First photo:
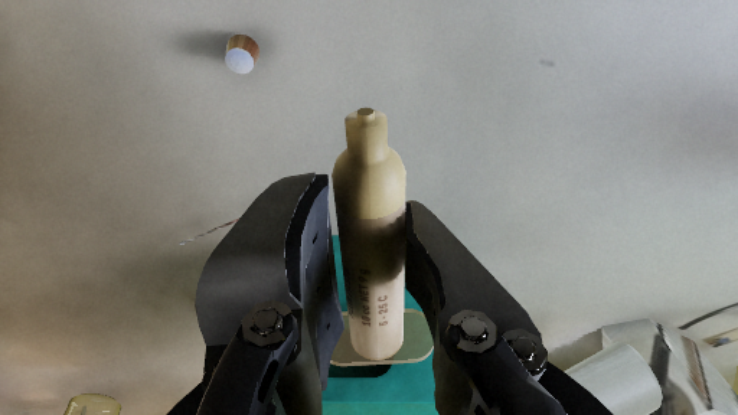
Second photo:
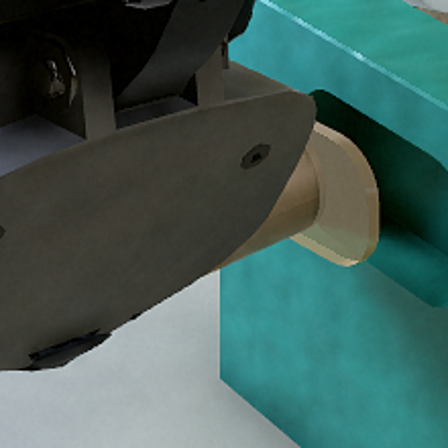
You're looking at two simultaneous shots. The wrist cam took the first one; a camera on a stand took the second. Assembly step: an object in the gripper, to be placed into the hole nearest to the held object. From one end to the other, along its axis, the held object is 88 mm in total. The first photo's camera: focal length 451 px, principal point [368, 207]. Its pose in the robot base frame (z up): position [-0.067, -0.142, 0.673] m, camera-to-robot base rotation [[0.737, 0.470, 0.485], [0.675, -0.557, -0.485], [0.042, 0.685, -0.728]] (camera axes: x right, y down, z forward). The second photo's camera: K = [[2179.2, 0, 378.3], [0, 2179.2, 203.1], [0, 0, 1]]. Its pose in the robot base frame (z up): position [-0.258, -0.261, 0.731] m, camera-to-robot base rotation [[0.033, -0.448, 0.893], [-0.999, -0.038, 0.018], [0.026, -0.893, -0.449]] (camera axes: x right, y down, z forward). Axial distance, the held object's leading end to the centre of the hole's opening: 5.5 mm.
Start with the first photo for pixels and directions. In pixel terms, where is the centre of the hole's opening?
[334, 346]
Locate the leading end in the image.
[377, 338]
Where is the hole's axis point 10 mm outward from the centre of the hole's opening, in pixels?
[335, 330]
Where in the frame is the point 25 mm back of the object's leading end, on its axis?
[374, 292]
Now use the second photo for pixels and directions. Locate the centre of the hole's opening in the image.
[377, 196]
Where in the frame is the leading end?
[290, 169]
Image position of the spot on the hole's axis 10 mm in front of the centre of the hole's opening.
[320, 213]
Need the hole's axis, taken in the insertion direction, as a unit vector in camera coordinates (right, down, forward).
[0.81, -0.24, 0.53]
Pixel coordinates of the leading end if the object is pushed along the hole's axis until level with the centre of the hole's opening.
[320, 160]
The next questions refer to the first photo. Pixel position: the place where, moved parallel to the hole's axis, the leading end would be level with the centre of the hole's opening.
[375, 346]
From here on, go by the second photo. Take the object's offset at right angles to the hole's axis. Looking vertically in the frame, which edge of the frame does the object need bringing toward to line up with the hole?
The bottom edge
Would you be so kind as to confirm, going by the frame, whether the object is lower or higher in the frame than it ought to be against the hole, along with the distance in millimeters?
Higher, 7.5 mm
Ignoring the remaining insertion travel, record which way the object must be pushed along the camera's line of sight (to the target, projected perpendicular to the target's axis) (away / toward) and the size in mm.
Toward, 12.5 mm
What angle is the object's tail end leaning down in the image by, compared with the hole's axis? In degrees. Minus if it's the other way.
6.2
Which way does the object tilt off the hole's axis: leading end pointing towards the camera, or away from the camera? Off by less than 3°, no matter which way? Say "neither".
away
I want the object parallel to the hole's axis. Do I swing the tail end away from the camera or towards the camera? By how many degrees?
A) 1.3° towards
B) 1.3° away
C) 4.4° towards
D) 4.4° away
D
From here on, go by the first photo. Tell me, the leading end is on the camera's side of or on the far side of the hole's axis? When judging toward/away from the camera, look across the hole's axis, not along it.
far side
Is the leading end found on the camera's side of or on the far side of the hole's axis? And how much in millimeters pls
1.9 mm to the far side
